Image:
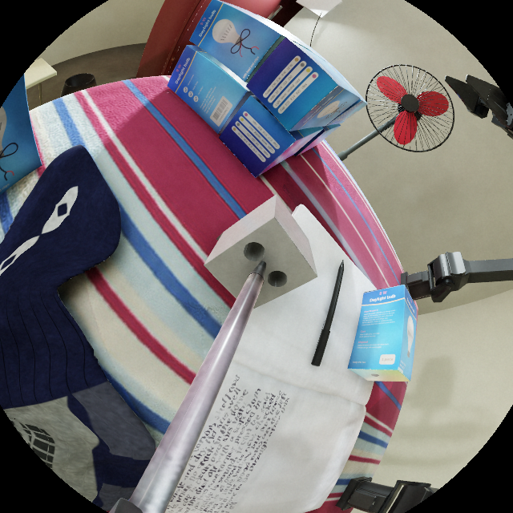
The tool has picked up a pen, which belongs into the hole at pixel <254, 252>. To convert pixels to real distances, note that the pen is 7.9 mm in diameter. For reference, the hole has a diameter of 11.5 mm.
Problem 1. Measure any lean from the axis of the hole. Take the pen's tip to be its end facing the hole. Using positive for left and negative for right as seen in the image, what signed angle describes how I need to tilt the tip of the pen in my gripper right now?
8°
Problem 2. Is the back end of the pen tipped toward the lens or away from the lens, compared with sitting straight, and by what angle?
Toward the lens, 4°
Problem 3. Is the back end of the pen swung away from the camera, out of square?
No
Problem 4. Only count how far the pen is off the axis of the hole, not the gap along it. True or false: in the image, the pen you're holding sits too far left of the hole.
False
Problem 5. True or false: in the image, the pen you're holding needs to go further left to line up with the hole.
True
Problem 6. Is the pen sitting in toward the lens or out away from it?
out
